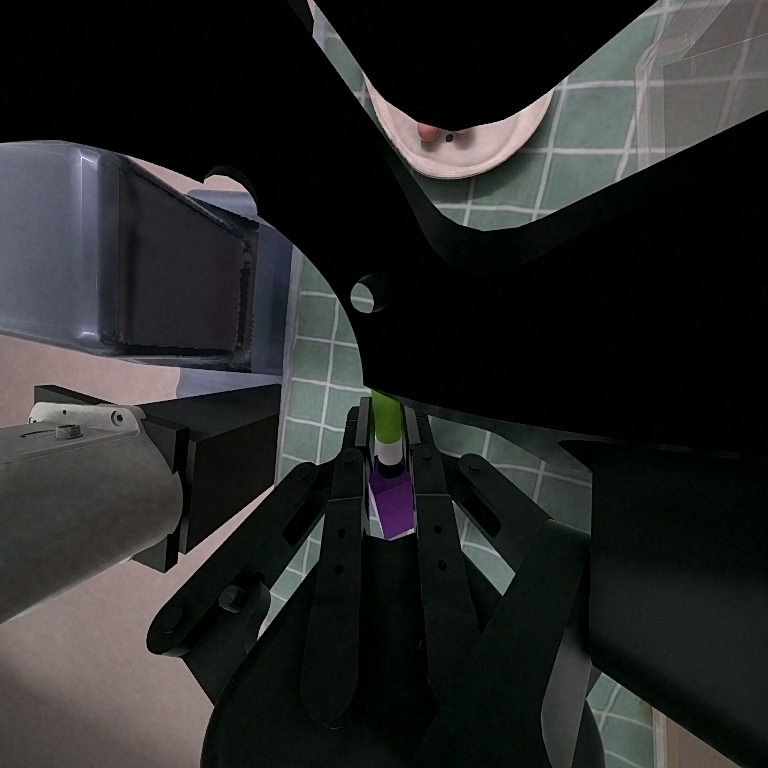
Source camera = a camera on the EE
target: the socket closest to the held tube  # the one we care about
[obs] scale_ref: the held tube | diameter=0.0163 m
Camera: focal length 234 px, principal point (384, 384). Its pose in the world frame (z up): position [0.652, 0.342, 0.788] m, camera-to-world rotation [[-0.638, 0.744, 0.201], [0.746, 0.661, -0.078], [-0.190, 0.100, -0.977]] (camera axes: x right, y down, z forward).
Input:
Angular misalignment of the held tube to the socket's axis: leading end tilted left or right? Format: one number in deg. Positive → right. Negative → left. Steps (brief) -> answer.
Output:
Leading end at (390, 456)
30 mm back along its center line: (387, 420)
If it were straight, that would be at (383, 420)
The difference has a component of 4.0 px right
At about 1.63 px/mm, that's 4.0 / 1.63 = 2.5 mm
Its back end leans asin(2.5 / 30) = 5° that way, so its leading end points left
Answer: -5
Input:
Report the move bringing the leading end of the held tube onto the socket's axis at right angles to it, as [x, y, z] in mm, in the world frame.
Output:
[1.1, 2.4, 5.8]
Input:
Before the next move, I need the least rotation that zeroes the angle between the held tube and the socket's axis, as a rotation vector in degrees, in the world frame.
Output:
[1, 1, 4]
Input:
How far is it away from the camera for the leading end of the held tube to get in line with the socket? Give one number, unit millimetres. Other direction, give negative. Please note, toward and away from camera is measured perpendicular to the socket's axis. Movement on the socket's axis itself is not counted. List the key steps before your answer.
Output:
Leading end at (390, 456), socket at (391, 467)
Gap along the axis ≈ 3.0 mm
Pushed straight in, it lands at (390, 459)
Its miss has a component of 7.2 px away from the camera
Scale that way ≈ 1.14 px/mm
Offset = 7.2 / 1.14 = 6.3 mm
Answer: -6.3
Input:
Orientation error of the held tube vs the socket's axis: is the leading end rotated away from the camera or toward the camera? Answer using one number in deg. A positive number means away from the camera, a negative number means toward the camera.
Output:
1
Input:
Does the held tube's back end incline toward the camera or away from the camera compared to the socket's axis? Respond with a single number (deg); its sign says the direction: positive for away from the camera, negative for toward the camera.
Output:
-1
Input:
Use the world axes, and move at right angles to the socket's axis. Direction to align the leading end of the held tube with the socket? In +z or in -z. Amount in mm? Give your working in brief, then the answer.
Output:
Move right ≈ -0.7 mm, along [-0.76, 0.61, -0.24]
Move away from the camera ≈ -6.3 mm, along [-0.08, -0.45, -0.89]
z: -0.7 × -0.24 + -6.3 × -0.89 = 5.8 mm
Answer: +z, 5.8 mm
